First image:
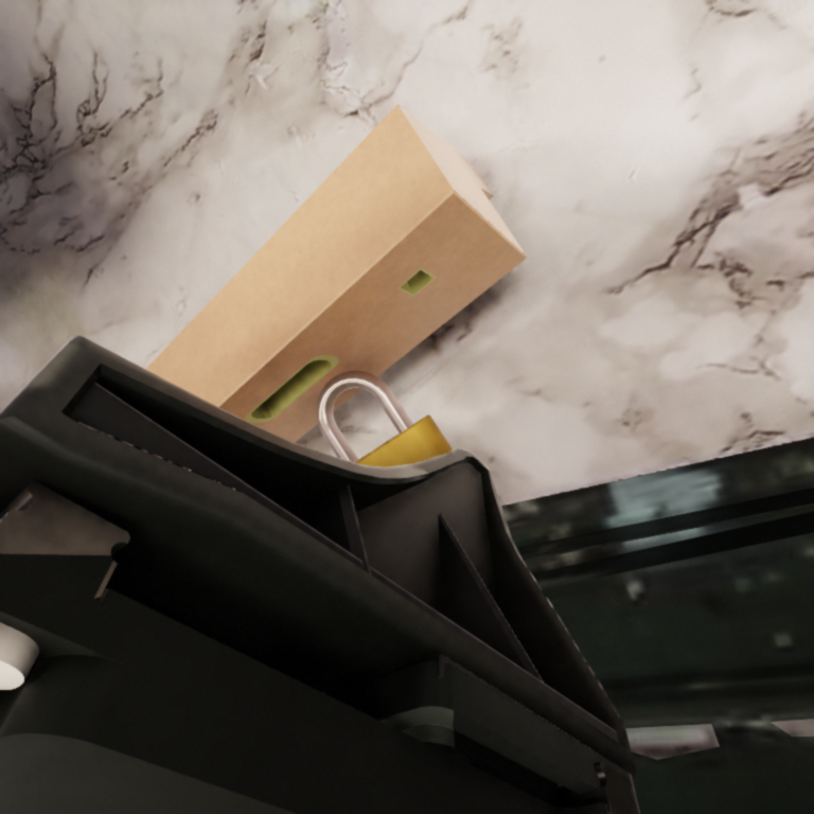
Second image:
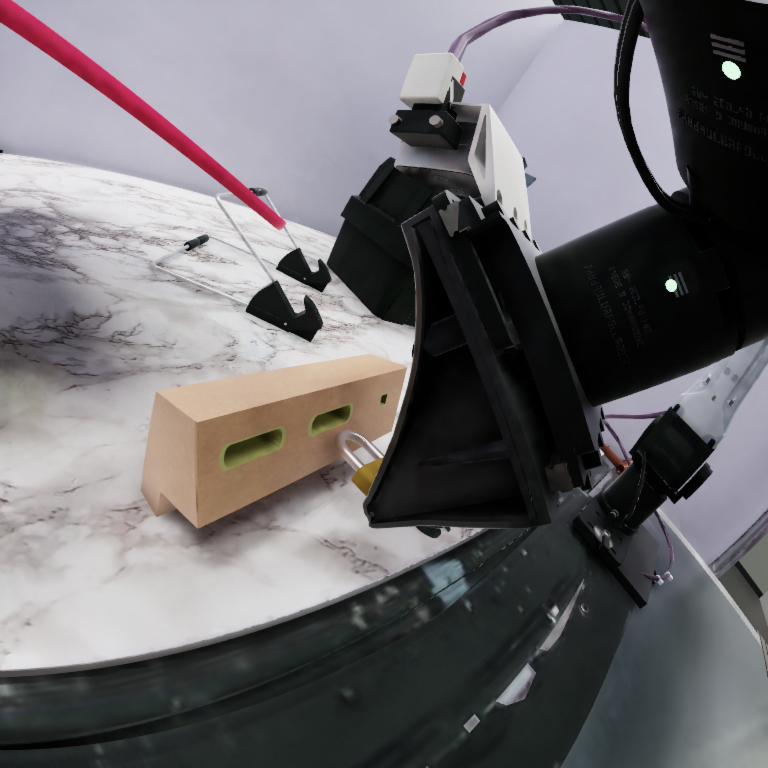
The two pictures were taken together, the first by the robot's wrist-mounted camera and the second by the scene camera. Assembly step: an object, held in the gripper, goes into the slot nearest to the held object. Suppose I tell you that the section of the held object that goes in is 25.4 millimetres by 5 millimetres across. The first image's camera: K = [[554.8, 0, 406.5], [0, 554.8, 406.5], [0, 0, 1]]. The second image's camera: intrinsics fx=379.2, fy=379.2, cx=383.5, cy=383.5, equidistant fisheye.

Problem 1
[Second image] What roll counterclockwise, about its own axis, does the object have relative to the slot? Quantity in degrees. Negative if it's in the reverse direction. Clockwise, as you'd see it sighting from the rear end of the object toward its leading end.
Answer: -7
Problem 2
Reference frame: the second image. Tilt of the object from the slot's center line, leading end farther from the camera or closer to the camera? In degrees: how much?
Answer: closer, 8°
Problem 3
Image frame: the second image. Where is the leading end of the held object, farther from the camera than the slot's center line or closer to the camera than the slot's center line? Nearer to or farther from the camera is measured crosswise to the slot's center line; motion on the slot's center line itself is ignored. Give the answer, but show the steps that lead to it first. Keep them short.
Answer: The second image: leading end at [340, 431], slot at [332, 419]
The first image: leading end at [333, 377], slot at [291, 390]
Let g be the gap along the axis, d the offset away from the second image's camera, and s the offset downward in the second image
s ≈ 3.6 mm
In the second image it looks 6.4 mm out along the axis: 0.86 g + 0.51 d - 0.01 s = 6.4
In the first image it looks 12.6 mm across the axis (right is positive): 0.99 d + 0.14 s = 12.6
Solving: g = 0.2 mm, d = 12.2 mm
Answer: farther
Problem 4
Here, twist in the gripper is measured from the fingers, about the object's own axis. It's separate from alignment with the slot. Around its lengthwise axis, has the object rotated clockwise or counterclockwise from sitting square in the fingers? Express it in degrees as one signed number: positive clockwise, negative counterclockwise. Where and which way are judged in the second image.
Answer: +9
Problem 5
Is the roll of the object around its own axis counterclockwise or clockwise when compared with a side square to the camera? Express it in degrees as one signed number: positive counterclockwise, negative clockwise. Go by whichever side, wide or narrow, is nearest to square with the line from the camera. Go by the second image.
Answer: +30
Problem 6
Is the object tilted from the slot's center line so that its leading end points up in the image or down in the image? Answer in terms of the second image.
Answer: up
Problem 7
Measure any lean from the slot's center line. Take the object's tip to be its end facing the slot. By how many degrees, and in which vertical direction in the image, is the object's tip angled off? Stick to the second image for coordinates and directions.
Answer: 19° up
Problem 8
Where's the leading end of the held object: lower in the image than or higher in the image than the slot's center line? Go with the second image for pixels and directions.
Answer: lower
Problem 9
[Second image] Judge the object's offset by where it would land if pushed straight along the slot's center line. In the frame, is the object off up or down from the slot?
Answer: down
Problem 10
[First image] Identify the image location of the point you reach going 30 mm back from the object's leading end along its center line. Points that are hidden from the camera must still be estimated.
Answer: [389, 463]
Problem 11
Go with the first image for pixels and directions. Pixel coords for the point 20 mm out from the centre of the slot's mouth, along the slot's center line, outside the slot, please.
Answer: [317, 451]
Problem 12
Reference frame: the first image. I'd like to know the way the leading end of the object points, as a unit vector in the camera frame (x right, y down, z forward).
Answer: [-0.55, -0.83, 0.01]
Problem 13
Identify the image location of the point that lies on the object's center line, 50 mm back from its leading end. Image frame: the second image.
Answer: [411, 503]
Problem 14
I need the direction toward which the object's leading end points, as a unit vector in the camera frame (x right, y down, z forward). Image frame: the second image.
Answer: [-0.69, -0.64, 0.34]
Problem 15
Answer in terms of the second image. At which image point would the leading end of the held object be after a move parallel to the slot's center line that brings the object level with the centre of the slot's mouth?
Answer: [340, 431]
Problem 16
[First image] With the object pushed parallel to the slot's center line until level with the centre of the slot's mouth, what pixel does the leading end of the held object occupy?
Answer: [332, 376]
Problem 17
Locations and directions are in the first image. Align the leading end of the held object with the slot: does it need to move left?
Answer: yes
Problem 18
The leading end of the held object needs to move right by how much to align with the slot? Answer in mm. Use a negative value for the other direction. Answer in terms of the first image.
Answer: -12.5
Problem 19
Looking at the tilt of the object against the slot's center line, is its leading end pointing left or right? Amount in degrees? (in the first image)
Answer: left, 9°
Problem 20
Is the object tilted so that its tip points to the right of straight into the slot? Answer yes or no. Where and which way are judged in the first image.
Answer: no
